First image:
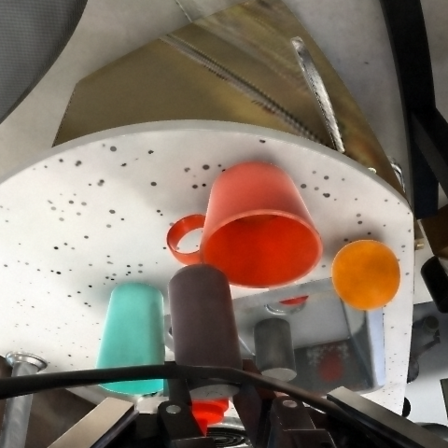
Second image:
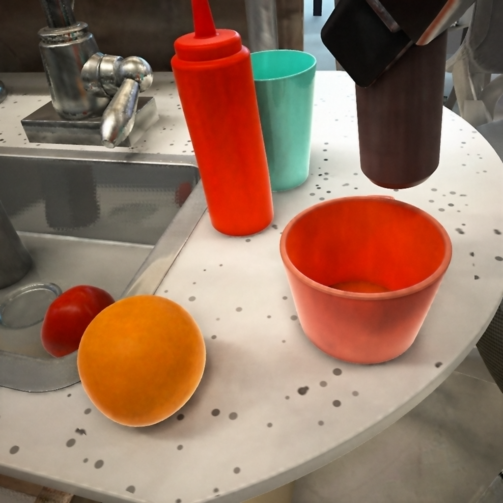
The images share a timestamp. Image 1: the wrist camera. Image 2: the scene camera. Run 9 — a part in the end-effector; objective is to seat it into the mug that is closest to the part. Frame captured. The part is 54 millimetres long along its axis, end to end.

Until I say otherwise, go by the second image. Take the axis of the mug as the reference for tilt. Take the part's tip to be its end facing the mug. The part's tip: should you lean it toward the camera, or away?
toward
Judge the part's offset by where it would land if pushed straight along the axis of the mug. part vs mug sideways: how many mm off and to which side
10.3 mm, right
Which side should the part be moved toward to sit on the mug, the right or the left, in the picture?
left
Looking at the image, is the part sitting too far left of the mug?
No
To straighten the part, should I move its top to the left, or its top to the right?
Top to the right
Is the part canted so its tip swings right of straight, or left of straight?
Right
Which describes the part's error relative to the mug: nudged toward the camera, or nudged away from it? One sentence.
It's nudged away from the camera.
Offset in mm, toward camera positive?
-28.4 mm
